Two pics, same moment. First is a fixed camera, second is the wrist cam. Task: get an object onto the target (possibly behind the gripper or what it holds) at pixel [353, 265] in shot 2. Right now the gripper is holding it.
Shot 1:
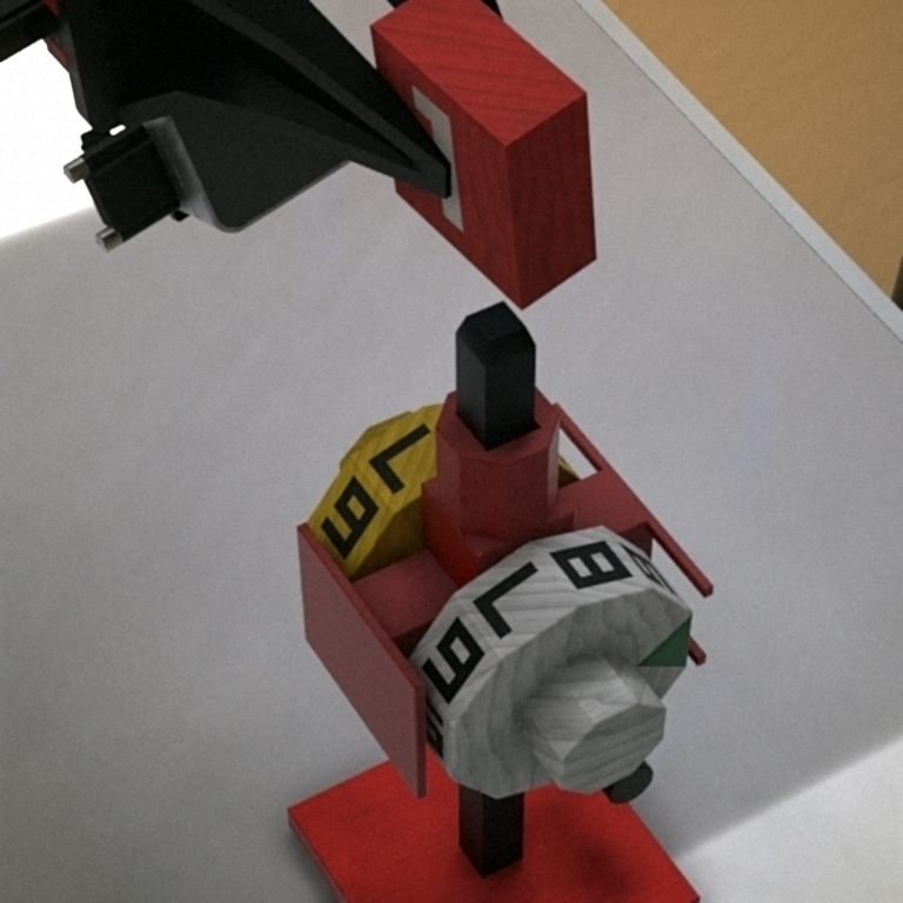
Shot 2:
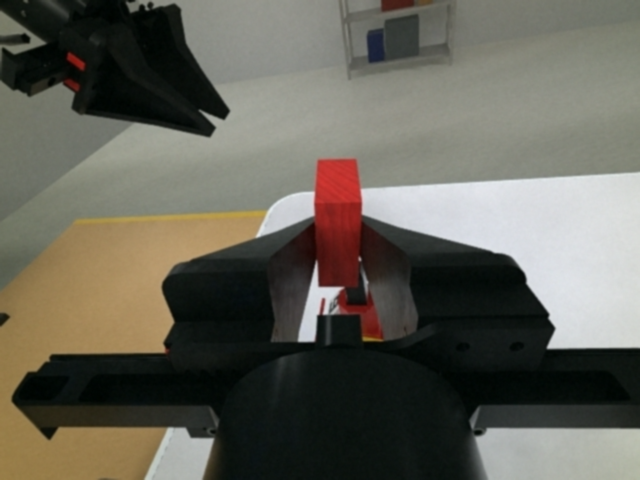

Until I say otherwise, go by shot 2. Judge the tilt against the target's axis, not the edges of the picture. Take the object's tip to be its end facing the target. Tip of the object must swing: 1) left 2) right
2
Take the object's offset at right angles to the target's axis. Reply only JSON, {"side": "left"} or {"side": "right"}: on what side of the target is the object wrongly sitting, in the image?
{"side": "left"}
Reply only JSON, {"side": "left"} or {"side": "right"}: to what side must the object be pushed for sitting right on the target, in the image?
{"side": "right"}
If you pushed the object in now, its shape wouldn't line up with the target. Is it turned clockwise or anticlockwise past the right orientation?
It's turned anticlockwise past it.
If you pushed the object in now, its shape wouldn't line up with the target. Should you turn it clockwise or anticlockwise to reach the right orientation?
Turn it clockwise.
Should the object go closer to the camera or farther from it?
Farther
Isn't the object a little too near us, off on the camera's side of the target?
Yes
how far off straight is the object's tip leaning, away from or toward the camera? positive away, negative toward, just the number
-3°
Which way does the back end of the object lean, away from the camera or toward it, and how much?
Away from the camera, 3 degrees.
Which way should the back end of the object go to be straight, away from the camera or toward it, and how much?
Toward the camera, 3 degrees.
